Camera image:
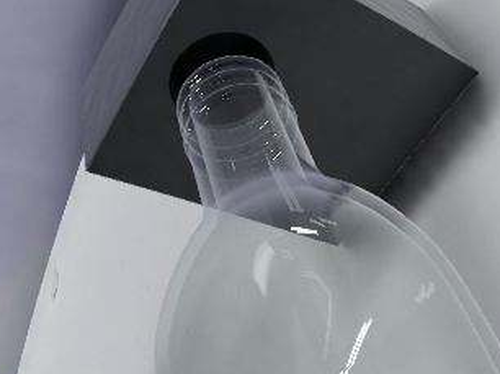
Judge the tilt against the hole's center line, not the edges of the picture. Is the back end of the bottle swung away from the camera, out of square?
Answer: Yes
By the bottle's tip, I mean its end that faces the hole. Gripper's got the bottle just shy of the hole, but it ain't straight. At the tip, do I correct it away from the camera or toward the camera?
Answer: Away
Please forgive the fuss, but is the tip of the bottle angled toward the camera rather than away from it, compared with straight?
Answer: Yes
